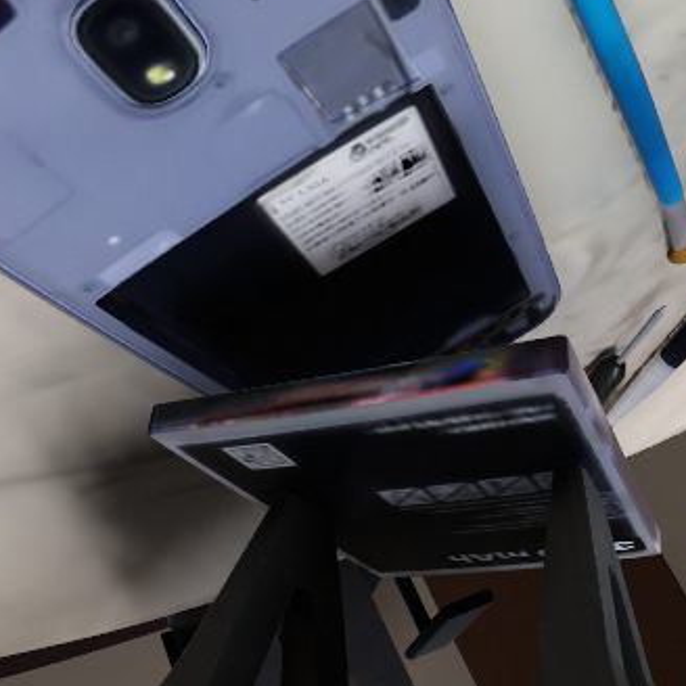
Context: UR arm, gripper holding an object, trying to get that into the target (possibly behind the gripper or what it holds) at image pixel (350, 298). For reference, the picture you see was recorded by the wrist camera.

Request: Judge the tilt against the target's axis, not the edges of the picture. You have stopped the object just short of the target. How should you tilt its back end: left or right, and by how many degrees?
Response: Right, 27°
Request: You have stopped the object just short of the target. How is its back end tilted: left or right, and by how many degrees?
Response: Left, 27°
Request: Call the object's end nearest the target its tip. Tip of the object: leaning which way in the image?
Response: Right
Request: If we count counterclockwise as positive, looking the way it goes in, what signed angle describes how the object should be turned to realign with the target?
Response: -3°
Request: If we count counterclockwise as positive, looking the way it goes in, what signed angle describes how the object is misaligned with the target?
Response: 3°
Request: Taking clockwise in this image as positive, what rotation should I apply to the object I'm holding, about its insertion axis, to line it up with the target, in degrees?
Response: +3°
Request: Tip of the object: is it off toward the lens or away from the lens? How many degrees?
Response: Away from the lens, 6°
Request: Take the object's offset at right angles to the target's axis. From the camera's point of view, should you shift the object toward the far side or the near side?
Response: The far side
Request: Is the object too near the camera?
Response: Yes
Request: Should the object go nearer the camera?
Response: No
